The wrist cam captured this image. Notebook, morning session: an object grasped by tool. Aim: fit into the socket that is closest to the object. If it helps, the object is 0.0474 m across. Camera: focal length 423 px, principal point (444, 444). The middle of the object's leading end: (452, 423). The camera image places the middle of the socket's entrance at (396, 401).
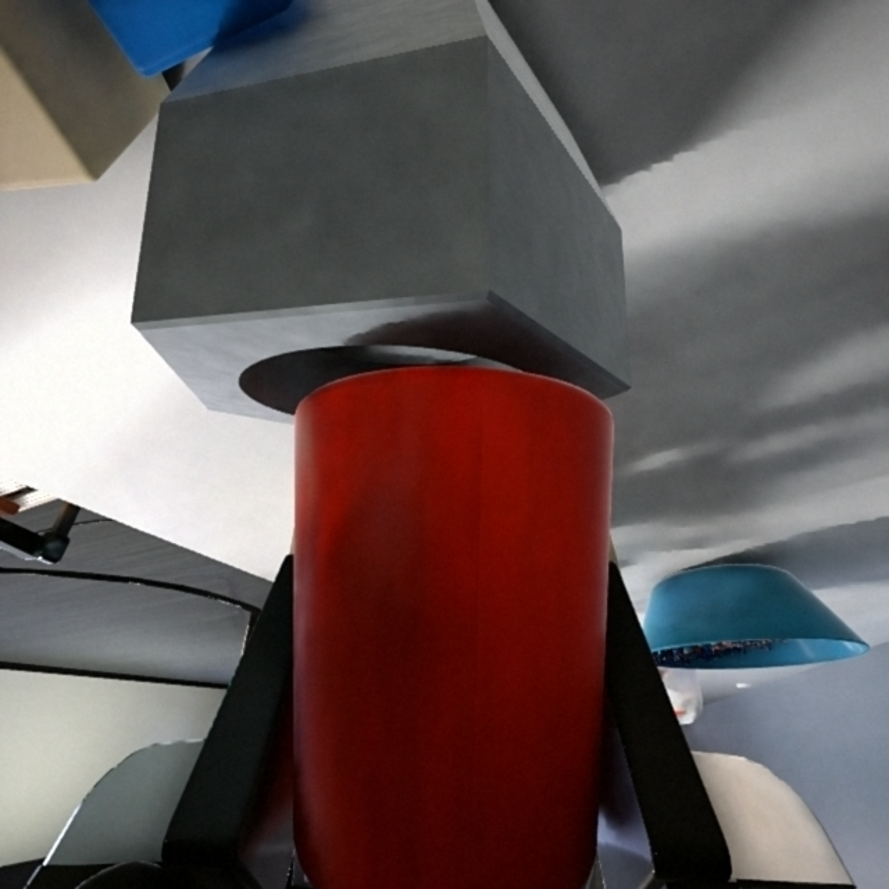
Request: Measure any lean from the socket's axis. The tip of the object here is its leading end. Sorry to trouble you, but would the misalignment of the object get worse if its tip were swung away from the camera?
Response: Yes

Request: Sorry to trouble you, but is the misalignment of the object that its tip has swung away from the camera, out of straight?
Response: Yes

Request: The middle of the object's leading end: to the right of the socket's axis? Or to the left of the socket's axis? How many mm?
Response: right, 10 mm

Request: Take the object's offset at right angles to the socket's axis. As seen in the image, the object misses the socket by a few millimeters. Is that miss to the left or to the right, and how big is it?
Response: To the right, 10 mm

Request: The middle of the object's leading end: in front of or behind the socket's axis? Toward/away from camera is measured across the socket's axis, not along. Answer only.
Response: in front

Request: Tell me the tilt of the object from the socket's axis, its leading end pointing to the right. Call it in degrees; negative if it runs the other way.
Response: 1.1

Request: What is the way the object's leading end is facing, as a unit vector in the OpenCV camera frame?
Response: [0.02, -0.97, 0.23]

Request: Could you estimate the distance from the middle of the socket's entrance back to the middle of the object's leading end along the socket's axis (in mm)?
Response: 6 mm

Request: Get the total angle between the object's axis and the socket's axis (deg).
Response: 4.0°
